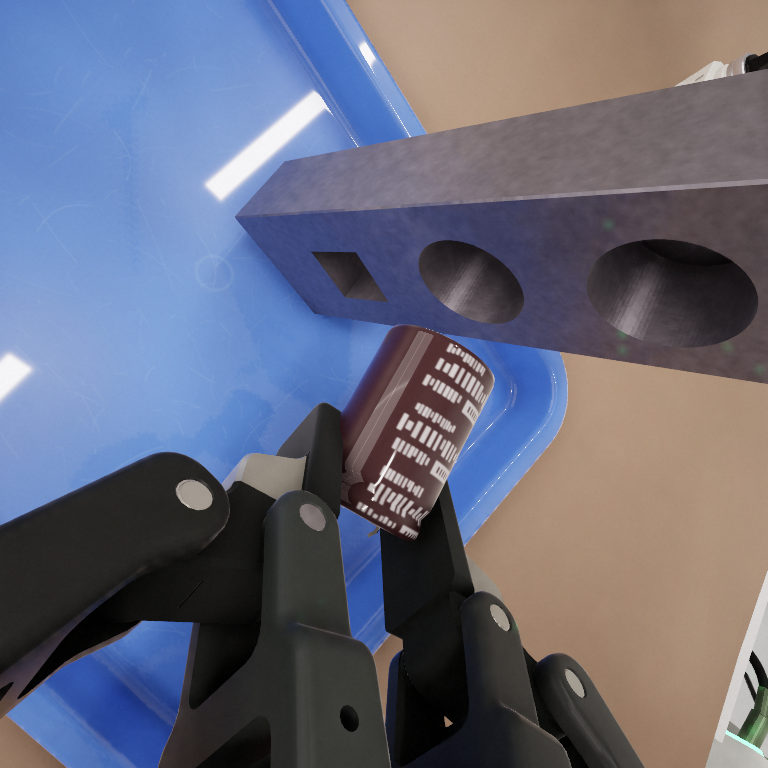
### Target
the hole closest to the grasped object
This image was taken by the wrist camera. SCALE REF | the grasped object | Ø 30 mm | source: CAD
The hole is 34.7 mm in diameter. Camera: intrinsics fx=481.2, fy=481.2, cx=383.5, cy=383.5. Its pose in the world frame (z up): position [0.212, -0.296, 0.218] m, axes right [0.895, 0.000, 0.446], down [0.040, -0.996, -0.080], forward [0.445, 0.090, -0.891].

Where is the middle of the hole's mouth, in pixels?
[468, 285]
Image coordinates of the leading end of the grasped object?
[442, 355]
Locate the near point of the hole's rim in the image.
[488, 252]
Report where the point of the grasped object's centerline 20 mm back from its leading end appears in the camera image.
[405, 423]
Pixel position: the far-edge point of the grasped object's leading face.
[432, 369]
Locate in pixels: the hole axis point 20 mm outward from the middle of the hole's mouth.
[437, 335]
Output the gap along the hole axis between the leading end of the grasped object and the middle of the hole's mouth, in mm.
30.7
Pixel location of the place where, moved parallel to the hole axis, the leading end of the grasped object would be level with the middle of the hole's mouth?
[494, 269]
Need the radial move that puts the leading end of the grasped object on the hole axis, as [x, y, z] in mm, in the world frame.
[1.0, -0.7, -13.0]
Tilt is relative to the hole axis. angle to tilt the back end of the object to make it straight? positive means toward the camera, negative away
+7°
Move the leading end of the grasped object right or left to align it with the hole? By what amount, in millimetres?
4.0 mm left
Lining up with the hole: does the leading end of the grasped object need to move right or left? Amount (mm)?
4.0 mm left
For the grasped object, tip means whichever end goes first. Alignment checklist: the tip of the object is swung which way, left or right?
left
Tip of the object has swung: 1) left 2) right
1
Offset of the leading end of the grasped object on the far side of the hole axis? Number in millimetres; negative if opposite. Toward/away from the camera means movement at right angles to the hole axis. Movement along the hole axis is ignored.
-12.5
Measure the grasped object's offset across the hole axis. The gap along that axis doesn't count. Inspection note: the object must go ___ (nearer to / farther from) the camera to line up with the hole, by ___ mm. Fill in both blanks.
Farther from, 12.5 mm
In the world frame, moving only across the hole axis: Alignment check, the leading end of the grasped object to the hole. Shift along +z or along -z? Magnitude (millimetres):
13.0 mm -z
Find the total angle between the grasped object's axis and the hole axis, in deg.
7
